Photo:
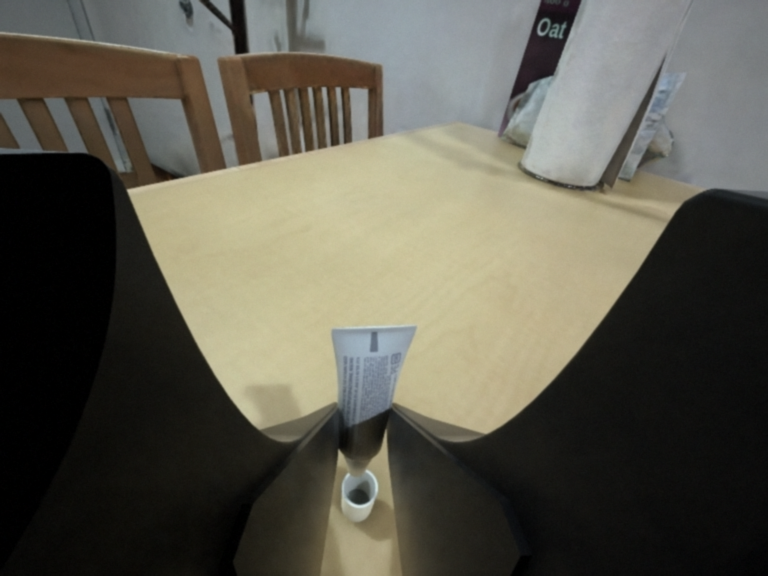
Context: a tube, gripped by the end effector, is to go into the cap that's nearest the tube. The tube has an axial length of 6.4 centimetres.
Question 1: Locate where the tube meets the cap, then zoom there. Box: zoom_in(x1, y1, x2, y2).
zoom_in(250, 380, 430, 560)
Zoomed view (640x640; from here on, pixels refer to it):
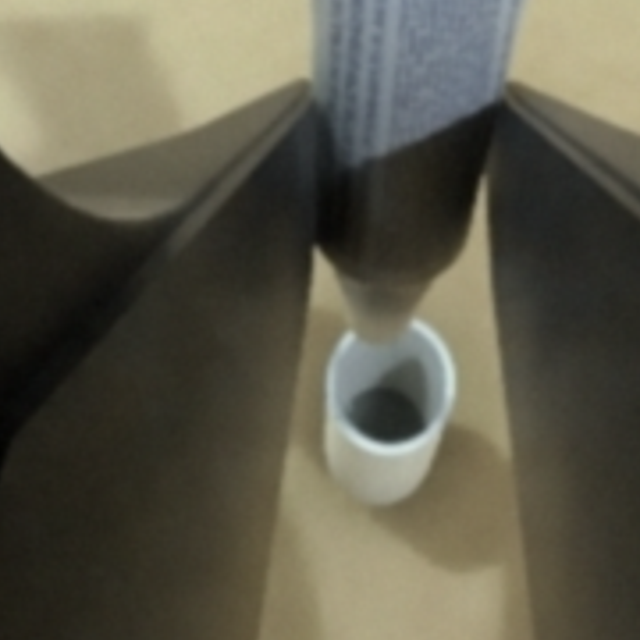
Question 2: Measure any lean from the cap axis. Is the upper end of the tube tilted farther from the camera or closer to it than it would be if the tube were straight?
farther
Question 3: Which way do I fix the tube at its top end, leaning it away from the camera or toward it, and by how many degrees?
Toward the camera, 10°
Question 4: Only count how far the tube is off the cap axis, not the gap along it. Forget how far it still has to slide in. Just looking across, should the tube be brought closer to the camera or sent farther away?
farther away
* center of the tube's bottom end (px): [378, 317]
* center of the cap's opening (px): [391, 381]
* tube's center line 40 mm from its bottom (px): [416, 33]
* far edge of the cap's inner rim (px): [402, 323]
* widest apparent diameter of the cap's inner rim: 120 px
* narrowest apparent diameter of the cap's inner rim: 109 px
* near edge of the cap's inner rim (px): [379, 442]
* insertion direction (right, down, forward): [-0.13, 0.78, 0.61]
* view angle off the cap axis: 21 degrees
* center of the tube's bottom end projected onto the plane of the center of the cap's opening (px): [364, 398]
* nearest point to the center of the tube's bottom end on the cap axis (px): [408, 300]
